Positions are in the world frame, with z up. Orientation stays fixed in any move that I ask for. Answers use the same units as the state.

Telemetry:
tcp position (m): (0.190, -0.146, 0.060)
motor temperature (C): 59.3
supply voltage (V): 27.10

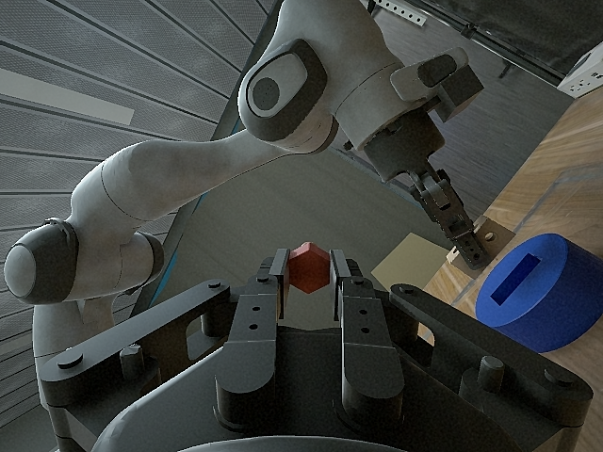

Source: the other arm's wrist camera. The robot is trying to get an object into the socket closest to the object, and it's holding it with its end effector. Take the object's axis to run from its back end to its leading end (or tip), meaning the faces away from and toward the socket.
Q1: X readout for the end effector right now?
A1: 0.190

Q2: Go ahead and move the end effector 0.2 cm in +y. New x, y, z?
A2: (0.190, -0.144, 0.060)
